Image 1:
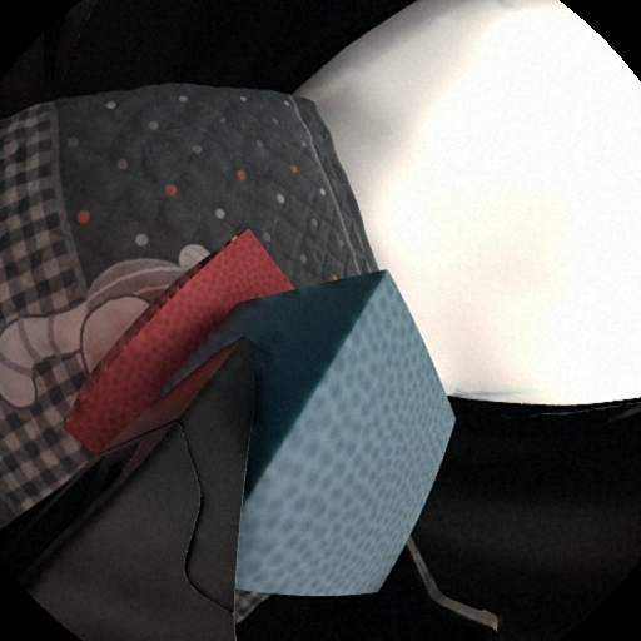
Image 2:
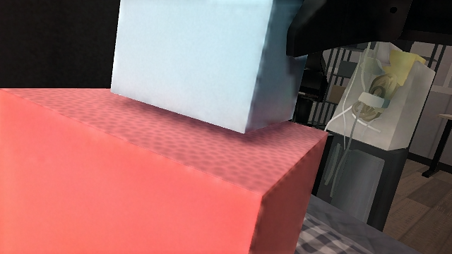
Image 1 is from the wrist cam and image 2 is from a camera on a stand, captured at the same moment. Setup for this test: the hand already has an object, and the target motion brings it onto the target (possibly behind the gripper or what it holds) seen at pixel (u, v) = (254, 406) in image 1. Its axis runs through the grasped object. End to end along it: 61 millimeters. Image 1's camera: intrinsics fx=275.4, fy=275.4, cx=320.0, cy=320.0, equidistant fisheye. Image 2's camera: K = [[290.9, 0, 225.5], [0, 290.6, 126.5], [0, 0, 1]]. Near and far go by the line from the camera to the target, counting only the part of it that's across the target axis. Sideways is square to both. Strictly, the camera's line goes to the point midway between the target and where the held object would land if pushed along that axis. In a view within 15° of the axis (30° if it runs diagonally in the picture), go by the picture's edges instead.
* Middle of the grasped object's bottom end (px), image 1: (242, 418)
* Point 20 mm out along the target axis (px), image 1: (286, 416)
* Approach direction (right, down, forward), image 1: [-0.70, 0.07, 0.71]
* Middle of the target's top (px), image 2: (194, 114)
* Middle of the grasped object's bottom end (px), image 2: (211, 107)
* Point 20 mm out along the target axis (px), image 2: (202, 67)
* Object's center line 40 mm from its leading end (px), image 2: (229, 13)
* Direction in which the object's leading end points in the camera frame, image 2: [-0.20, 0.96, 0.21]
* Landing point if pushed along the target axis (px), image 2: (209, 114)
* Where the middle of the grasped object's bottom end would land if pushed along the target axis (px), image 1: (237, 416)
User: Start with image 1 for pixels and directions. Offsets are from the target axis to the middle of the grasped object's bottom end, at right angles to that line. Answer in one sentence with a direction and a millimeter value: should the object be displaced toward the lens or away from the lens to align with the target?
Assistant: It should be displaced 5 mm away from the lens.
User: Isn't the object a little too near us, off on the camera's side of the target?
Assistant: Yes
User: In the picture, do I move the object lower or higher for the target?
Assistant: Move it higher in the picture.
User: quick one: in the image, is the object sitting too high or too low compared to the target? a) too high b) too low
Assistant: b
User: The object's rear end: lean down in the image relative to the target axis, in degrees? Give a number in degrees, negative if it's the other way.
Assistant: +1.0
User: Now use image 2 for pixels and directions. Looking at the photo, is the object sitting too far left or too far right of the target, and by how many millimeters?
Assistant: Too far right, 7 mm
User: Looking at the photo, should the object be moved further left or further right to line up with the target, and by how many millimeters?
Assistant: Further left, 7 mm
